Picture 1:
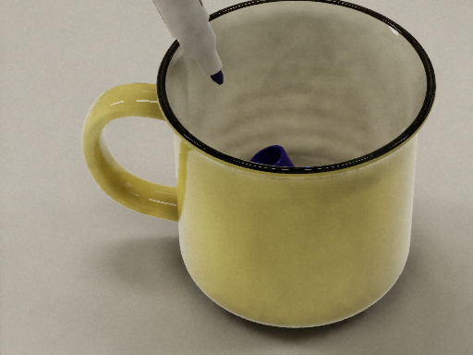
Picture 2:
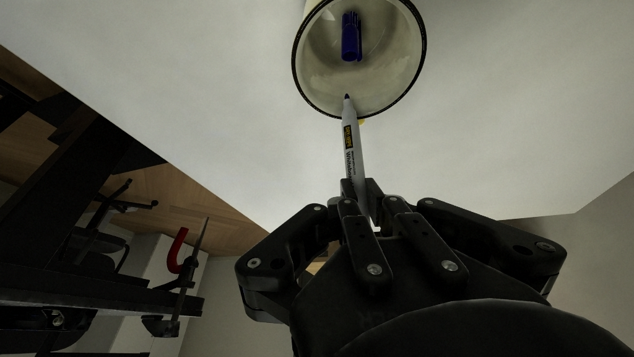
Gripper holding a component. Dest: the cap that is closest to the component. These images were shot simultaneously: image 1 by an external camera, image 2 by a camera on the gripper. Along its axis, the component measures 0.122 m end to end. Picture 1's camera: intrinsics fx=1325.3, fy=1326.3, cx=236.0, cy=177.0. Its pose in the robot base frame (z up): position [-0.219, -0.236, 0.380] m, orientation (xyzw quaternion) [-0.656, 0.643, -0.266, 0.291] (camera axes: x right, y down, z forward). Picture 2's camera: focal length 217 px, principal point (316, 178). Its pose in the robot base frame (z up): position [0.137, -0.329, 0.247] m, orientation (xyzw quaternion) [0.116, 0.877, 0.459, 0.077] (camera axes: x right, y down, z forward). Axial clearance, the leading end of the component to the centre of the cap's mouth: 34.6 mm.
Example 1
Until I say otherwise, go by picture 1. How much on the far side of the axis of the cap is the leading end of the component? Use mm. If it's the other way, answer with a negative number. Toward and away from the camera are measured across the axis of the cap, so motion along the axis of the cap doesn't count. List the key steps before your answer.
Picture 1: leading end at (221, 83), cap at (265, 159)
Picture 2: leading end at (346, 93), cap at (350, 56)
Let g be the gap along the axis, d the offset away from picture 1's camera, and s the offset to the right in picture 1
s ≈ 1.7 mm
In picture 1 it looks 31.4 mm out along the axis: 0.87 g + 0.5 d = 31.4
In picture 2 it looks -3.3 mm across the axis (right is positive): -0.88 d - 0.48 s = -3.3
Solving: g = 34.5 mm, d = 2.8 mm
Answer: 2.8

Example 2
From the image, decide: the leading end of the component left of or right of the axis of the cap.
right

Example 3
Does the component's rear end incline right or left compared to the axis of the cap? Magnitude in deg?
4° right

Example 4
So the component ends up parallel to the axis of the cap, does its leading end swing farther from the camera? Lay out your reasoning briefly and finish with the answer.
If it were straight, the component would be seen about 64° from end-on
It's seen about 55° from end-on
Its rear end leans 64 - 55 = 9° closer to the camera, so its leading end points farther from the camera
Answer: no
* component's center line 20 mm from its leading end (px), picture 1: (199, 42)
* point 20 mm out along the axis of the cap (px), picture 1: (239, 119)
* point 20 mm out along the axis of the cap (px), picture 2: (350, 77)
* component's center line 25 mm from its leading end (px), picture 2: (349, 119)
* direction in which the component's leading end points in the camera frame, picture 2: [-0.06, -0.97, 0.24]
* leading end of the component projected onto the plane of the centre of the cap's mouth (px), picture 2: (346, 56)
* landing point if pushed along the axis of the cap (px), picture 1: (267, 153)
